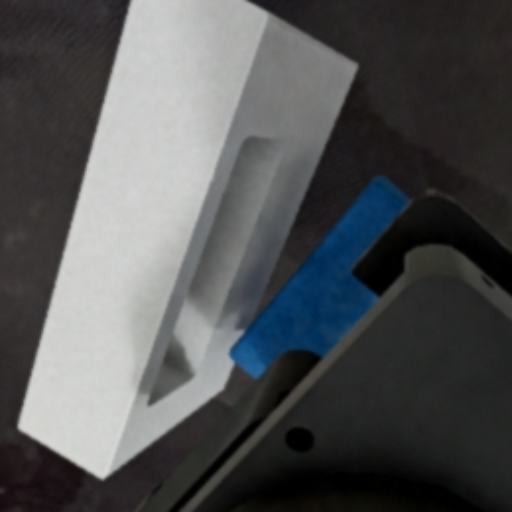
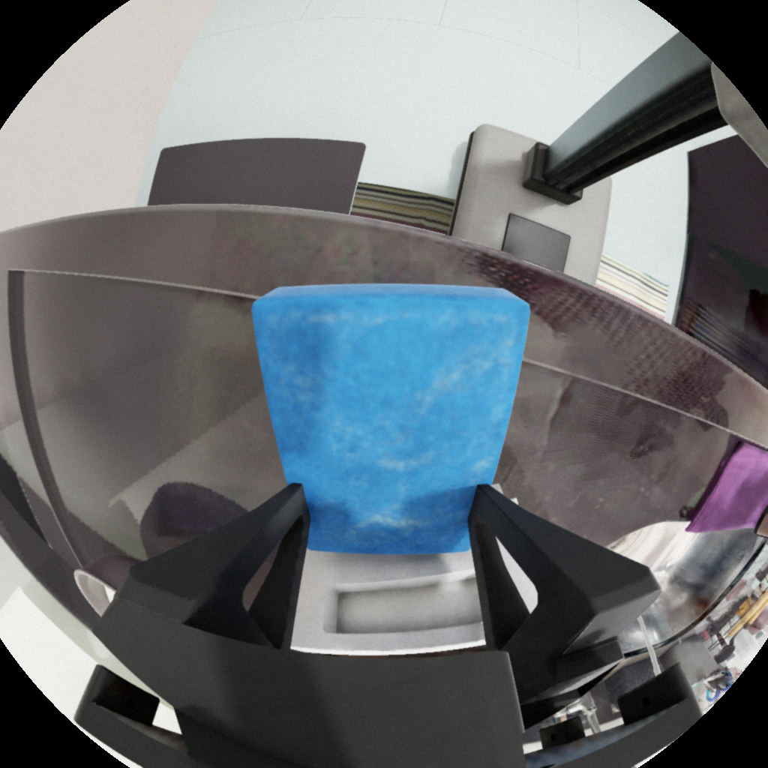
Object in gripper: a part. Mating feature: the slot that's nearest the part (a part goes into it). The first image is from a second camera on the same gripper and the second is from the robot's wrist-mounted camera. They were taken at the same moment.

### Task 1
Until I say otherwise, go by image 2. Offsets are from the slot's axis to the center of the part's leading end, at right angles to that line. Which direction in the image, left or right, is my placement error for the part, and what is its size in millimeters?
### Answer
Left, 4.3 mm
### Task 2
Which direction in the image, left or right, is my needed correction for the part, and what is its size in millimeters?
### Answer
Right, 4.3 mm
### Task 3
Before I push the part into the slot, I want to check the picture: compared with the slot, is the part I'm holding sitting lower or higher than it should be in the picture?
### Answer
higher
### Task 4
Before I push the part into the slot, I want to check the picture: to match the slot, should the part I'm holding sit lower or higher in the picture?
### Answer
lower
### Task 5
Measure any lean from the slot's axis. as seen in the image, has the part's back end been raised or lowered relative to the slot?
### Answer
it's been raised.
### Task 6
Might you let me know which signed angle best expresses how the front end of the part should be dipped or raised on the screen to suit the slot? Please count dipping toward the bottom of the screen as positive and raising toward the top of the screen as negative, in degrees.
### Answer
-10°
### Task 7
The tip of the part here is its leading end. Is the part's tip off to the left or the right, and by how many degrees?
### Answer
The left, 15°
